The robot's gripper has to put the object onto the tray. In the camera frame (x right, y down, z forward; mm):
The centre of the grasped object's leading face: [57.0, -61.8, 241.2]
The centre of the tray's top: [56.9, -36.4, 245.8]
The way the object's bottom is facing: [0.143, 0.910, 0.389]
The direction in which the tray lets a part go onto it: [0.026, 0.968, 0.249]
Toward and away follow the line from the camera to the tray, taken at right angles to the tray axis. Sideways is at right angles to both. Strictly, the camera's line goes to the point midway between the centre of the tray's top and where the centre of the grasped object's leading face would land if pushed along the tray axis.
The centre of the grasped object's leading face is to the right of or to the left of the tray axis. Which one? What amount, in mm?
0 mm
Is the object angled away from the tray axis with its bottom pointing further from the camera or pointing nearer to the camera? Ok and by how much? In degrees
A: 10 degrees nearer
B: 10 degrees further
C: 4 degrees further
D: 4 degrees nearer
B
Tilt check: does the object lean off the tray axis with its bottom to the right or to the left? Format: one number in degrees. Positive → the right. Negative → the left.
5
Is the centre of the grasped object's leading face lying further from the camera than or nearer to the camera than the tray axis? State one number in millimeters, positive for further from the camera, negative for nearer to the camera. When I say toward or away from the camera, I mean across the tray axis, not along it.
2
